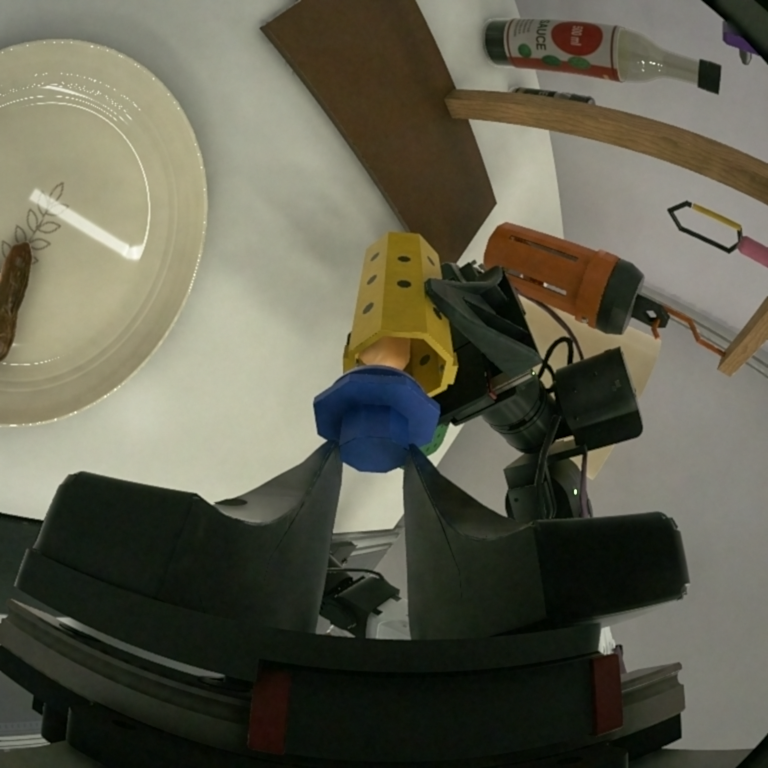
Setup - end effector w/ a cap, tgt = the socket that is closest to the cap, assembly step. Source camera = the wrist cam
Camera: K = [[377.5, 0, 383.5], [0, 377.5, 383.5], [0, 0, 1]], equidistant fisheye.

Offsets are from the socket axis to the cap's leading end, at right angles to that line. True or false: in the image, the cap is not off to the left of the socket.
False

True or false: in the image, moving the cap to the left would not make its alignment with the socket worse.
False

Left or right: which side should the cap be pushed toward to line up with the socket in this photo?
right

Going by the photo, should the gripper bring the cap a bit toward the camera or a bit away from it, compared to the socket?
A bit away from the camera, 5.5 mm.

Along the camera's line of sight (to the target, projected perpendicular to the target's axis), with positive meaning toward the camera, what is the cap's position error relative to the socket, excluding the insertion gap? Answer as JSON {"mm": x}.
{"mm": 5.5}

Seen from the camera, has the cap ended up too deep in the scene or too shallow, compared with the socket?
Too shallow
